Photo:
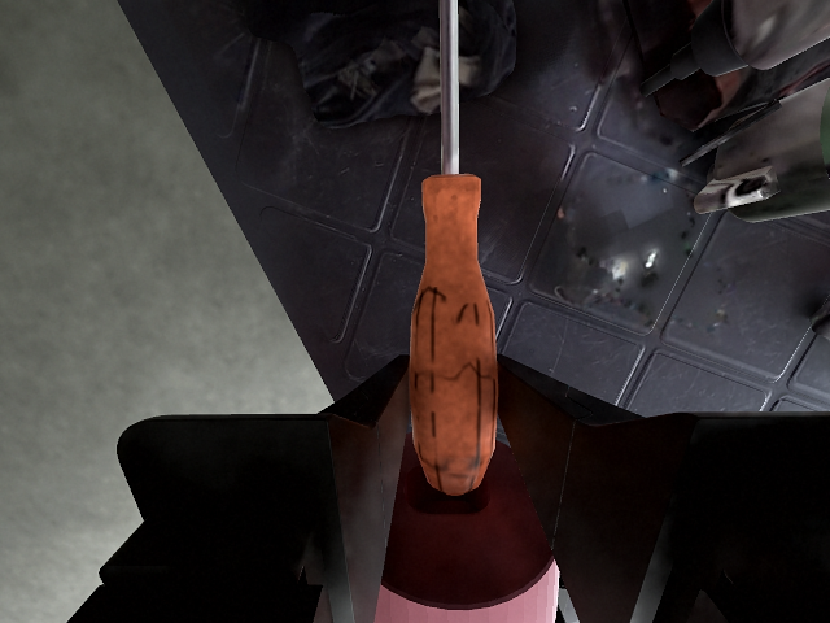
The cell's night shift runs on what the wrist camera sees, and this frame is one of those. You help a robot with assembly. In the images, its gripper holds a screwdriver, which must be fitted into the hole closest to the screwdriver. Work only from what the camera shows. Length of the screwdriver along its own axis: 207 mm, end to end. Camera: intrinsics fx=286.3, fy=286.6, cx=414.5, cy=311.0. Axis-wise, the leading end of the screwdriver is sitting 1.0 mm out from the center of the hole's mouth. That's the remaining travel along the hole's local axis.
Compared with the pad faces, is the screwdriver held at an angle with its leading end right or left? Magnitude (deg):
0°
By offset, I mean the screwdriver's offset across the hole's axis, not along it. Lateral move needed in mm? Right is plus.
-2.8 mm
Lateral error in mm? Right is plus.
2.8 mm
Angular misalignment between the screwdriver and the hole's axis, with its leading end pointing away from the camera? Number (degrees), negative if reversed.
-3
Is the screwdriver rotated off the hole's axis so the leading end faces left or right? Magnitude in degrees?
0°
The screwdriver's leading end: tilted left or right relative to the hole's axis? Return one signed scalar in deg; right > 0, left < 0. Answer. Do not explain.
0
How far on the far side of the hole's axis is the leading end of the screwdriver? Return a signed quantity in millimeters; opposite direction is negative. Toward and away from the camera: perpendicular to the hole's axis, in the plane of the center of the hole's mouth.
-0.6
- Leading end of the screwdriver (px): (453, 485)
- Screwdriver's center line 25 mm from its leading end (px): (453, 421)
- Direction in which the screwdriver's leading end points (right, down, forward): [0.02, 0.99, 0.11]
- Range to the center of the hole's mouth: 12.7 cm
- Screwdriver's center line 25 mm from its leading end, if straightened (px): (453, 423)
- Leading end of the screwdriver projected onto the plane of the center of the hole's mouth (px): (453, 487)
